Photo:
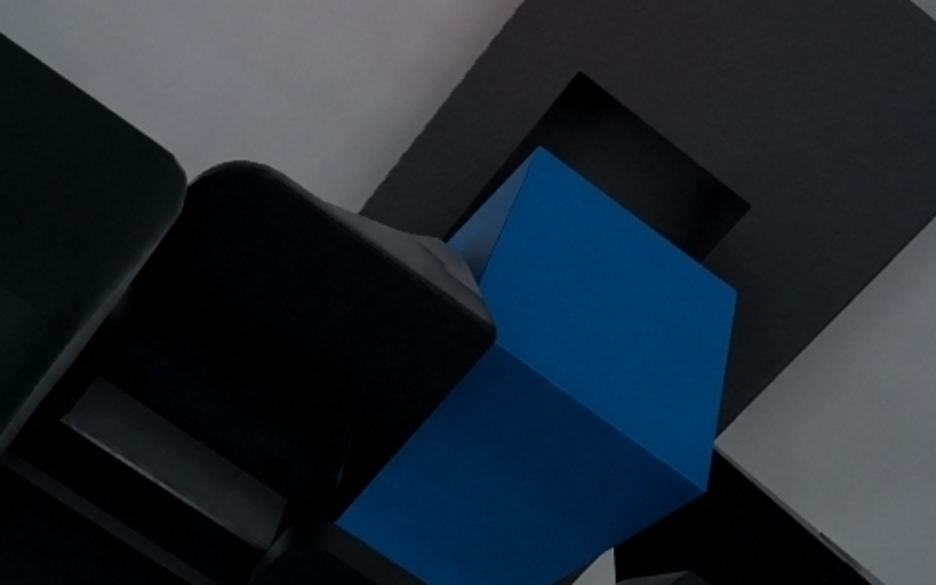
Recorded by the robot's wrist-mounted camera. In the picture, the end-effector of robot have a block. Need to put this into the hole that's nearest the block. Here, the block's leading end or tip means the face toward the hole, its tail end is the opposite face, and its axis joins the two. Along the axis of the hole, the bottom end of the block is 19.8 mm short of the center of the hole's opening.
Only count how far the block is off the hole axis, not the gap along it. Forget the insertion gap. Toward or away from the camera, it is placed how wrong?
Too far away from the camera

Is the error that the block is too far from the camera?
Yes

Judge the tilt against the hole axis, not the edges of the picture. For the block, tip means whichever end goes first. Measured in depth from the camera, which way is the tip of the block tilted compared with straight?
Toward the camera

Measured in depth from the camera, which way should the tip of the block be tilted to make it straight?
Away from the camera

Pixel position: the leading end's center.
(502, 340)

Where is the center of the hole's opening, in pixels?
(531, 294)

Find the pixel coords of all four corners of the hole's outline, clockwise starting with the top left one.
(579, 70), (752, 206), (489, 492), (331, 374)

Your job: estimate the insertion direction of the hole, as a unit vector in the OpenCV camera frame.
[0.13, -0.26, 0.96]

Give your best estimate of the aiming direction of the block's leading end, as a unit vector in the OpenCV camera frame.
[0.29, -0.56, 0.78]

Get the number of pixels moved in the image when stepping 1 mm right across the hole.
5.1

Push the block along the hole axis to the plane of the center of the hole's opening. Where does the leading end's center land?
(512, 298)

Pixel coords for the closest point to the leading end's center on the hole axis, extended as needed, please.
(523, 336)
